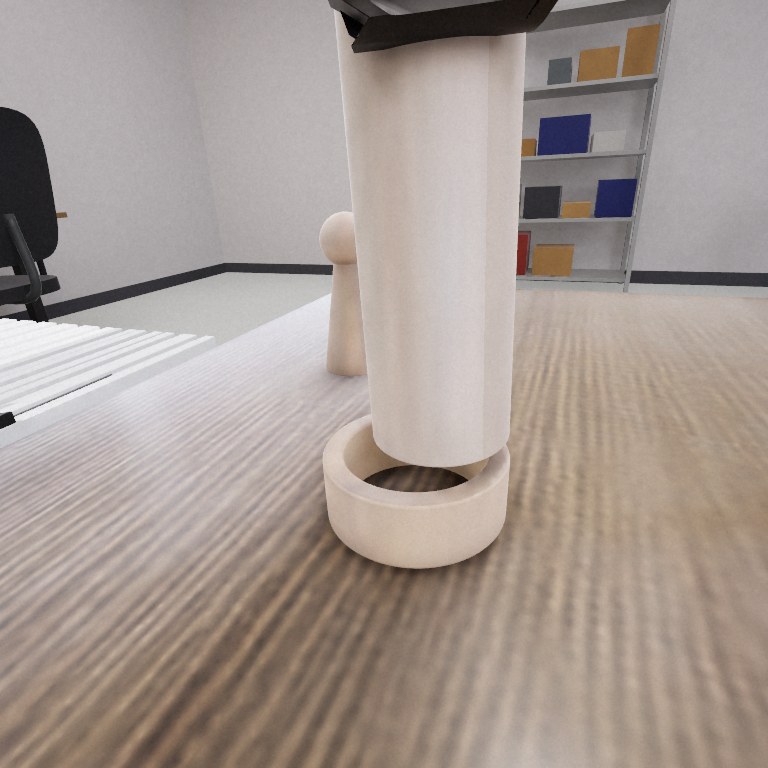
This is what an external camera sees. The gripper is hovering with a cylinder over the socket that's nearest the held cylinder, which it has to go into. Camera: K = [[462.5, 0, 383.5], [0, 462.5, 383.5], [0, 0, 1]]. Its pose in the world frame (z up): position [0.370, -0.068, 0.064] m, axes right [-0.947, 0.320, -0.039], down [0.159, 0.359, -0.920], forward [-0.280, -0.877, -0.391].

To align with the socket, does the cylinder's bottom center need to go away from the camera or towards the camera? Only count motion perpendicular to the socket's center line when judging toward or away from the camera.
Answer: Towards

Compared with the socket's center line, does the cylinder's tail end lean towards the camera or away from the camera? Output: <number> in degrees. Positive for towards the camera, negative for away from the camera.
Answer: 0

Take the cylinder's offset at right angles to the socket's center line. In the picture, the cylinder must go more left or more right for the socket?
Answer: More left

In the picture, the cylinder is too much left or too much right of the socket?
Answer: Too much right

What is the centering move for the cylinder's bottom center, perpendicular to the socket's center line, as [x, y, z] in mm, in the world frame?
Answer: [5.4, -1.3, 0.0]

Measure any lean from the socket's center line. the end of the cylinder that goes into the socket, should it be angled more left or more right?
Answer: left

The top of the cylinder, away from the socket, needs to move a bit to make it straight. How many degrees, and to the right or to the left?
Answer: 2° to the right

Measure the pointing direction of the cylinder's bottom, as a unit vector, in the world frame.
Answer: [-0.04, 0.01, -1.00]

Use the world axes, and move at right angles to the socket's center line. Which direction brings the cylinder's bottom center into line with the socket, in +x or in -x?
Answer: +x
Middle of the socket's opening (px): [414, 447]
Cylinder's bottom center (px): [440, 430]
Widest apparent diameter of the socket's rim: 145 px
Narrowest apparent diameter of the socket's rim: 76 px
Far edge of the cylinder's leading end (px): [438, 401]
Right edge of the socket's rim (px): [488, 447]
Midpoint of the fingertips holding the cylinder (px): [438, 51]
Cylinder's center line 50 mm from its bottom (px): [432, 180]
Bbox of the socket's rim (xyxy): [343, 414, 488, 490]
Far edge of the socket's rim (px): [416, 414]
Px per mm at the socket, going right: 4.6
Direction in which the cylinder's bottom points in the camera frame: [0.07, 0.92, 0.40]

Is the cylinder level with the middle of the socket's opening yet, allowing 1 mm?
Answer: No
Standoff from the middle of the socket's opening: 3.7 mm
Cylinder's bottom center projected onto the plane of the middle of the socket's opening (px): [439, 445]
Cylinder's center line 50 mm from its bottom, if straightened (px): [442, 179]
